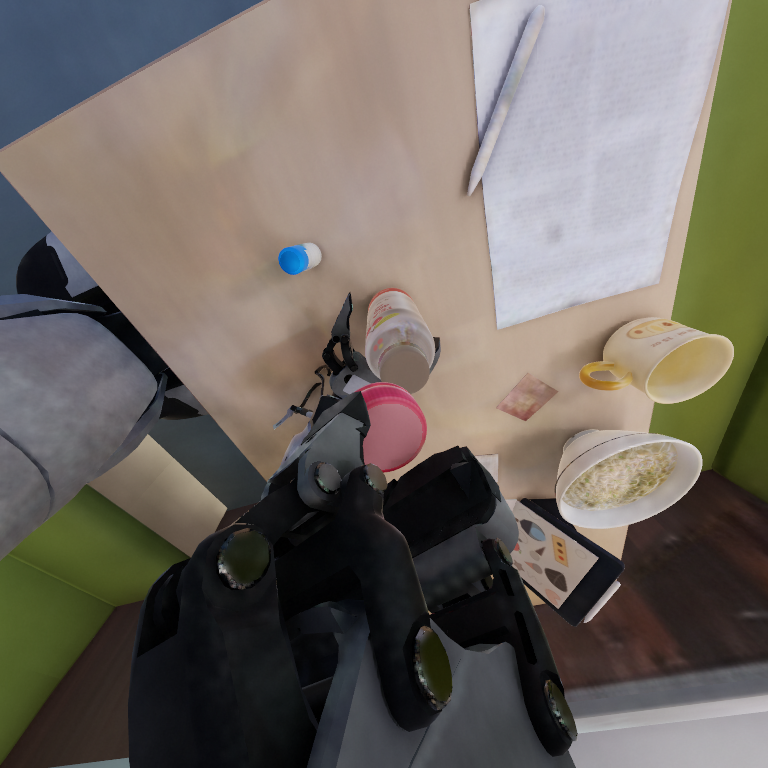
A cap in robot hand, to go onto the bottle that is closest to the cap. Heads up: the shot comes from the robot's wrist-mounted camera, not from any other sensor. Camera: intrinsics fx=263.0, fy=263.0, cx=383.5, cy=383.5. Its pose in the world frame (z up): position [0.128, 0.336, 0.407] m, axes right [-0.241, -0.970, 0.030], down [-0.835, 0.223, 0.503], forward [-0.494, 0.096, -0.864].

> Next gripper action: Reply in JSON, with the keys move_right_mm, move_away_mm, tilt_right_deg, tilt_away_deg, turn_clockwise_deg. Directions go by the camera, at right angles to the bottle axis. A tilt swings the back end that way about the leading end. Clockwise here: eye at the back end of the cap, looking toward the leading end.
{"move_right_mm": 18.9, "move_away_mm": 12.1, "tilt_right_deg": -12, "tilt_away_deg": 9, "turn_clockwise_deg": 0}
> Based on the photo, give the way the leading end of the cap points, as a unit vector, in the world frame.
[-0.13, 0.23, -0.97]
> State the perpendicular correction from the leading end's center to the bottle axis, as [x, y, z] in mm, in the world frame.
[-14.3, -17.3, 0.0]
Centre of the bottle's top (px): (404, 374)
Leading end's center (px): (379, 420)
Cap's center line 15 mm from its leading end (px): (385, 435)
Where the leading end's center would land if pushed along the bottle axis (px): (377, 363)
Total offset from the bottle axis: 22 mm
